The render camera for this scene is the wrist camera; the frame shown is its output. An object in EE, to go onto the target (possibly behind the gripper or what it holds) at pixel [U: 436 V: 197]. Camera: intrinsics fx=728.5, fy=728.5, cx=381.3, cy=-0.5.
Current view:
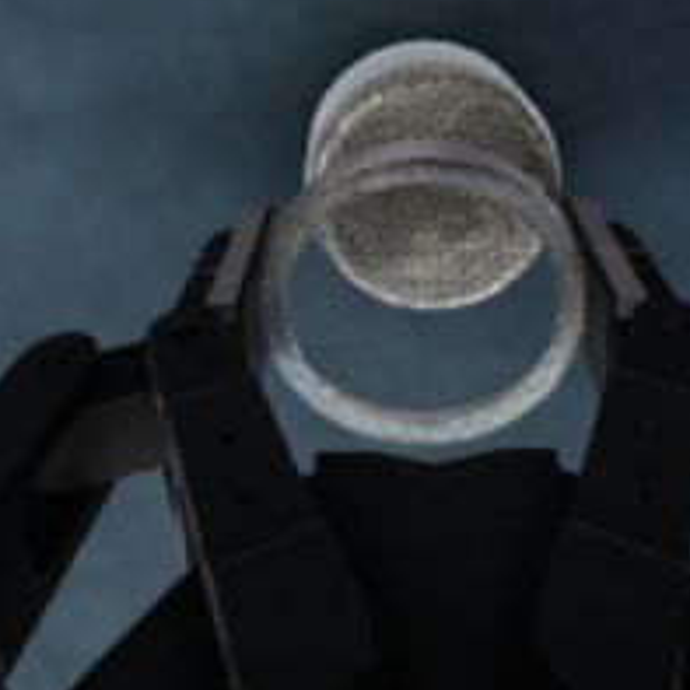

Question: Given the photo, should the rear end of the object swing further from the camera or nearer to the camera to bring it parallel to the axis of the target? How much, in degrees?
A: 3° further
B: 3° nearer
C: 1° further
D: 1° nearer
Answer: B

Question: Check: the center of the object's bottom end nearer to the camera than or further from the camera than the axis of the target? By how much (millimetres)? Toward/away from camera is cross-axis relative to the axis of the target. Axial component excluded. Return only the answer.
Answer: Further, 9 mm

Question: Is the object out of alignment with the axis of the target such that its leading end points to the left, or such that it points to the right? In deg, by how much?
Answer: Right, 4°

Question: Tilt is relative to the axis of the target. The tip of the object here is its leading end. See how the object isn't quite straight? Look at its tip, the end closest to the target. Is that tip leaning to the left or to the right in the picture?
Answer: Right

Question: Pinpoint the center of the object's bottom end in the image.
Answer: [421, 284]

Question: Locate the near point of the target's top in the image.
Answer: [409, 77]

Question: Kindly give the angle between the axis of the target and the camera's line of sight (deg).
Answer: 25°

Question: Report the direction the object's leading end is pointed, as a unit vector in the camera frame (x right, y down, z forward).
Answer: [0.01, -0.23, 0.97]

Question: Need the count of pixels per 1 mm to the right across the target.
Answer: 4.5

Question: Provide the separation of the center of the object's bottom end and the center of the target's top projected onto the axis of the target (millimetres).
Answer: 18 mm

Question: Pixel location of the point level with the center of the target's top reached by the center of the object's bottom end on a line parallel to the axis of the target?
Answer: [413, 241]

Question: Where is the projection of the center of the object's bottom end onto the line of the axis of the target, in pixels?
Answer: [447, 235]

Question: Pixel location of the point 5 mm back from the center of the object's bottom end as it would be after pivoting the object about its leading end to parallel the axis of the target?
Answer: [423, 298]
